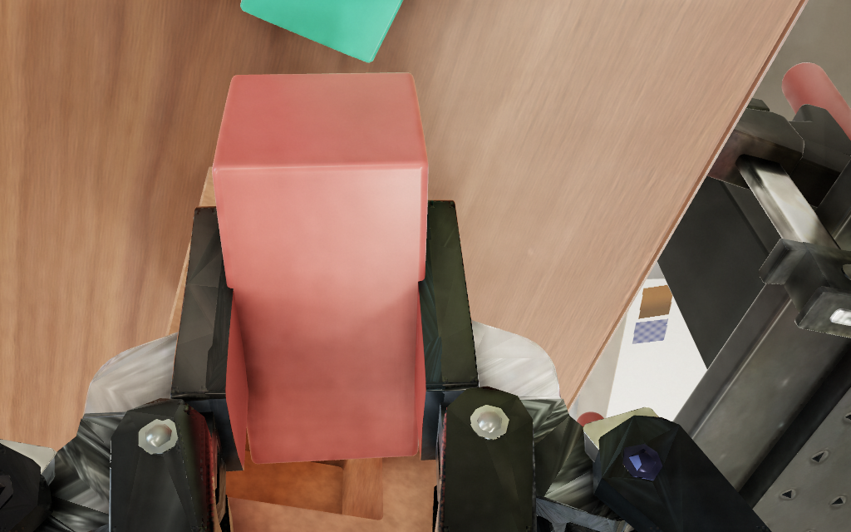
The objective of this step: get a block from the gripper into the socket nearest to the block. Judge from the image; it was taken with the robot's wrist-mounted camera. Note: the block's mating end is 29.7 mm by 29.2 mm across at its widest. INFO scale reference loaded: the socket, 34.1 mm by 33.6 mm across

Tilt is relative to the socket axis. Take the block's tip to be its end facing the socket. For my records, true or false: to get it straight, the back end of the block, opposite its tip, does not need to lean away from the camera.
False

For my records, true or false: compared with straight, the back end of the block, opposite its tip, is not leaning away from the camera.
True

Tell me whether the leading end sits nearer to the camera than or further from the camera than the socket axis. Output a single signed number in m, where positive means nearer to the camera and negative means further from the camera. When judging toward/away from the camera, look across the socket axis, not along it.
-0.0035

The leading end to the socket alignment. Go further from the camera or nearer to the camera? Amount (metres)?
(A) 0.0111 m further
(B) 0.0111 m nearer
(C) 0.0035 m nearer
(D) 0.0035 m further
C

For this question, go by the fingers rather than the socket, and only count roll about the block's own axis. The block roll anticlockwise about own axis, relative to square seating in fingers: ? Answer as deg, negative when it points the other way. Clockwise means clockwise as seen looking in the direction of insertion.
0.1

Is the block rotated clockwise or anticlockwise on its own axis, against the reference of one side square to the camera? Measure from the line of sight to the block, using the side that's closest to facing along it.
clockwise

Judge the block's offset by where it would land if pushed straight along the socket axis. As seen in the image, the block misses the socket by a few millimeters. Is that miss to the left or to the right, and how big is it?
To the right, 4.6 mm

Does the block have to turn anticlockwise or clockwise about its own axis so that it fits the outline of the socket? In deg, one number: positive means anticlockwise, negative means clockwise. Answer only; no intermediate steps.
-1.4

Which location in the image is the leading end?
[335, 401]

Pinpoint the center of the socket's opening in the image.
[297, 431]

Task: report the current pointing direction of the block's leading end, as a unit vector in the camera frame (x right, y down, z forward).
[-0.03, 0.80, 0.60]

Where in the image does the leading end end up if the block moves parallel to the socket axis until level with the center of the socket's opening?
[325, 427]

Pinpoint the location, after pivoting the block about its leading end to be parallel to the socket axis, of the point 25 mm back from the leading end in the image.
[375, 304]
